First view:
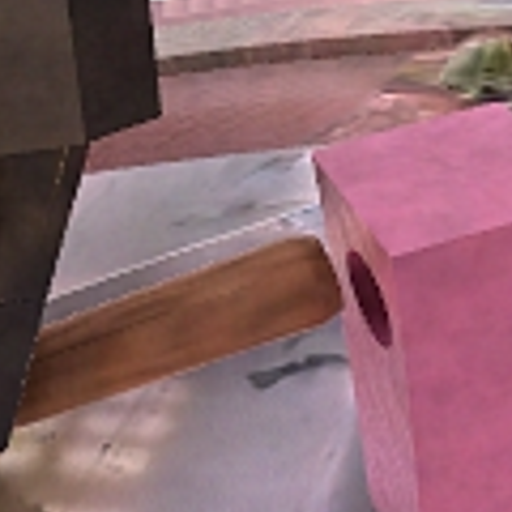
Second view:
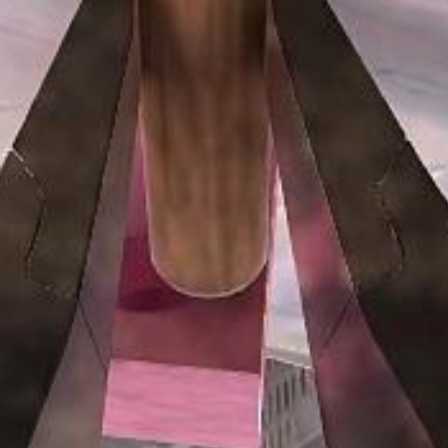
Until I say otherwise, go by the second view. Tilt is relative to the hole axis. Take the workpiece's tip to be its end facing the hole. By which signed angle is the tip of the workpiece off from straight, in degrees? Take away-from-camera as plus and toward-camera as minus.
-3°
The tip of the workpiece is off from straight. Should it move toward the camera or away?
away
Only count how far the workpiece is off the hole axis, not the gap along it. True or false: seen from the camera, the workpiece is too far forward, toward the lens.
True
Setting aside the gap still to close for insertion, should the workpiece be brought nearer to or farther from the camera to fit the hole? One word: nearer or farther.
farther
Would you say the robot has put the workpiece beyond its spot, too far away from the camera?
No
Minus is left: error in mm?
12 mm
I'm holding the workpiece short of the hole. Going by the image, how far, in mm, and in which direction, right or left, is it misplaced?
12 mm, right
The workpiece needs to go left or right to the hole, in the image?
Left
